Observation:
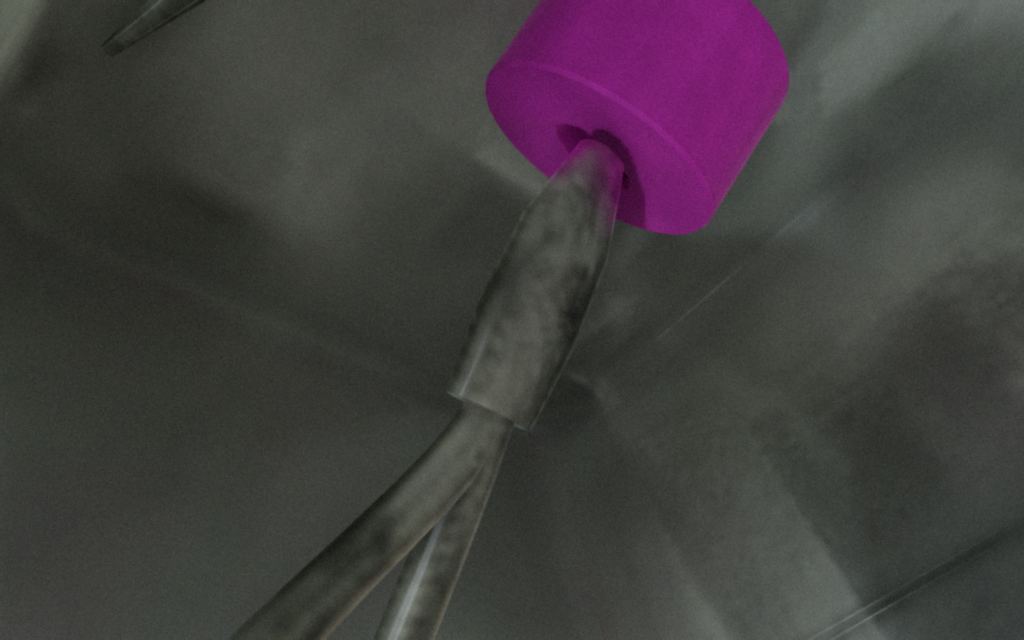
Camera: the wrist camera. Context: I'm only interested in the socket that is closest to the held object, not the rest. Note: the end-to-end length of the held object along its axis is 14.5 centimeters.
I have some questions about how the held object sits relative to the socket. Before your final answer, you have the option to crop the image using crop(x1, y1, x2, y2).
crop(250, 0, 870, 620)
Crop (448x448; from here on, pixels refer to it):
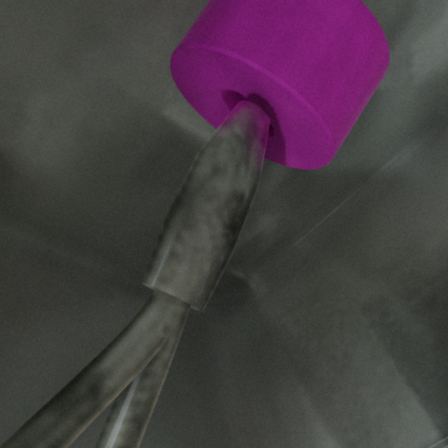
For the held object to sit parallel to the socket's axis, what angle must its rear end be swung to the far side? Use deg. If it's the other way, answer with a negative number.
+3
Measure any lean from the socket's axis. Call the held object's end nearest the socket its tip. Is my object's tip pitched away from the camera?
Yes.
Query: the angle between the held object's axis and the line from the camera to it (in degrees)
65
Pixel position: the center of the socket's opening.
(247, 114)
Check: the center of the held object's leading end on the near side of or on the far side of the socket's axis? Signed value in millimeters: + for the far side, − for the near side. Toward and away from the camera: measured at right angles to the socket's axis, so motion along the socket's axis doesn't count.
-9.6
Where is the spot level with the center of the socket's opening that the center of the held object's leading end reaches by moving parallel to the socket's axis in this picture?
(263, 98)
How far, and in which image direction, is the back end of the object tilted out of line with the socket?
9° to the right
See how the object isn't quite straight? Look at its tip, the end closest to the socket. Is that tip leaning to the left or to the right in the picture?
Left
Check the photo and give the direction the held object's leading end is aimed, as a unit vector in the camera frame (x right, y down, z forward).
[0.40, -0.90, 0.19]
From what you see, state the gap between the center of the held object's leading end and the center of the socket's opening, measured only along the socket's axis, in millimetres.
2.9
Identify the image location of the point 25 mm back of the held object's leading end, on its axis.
(196, 244)
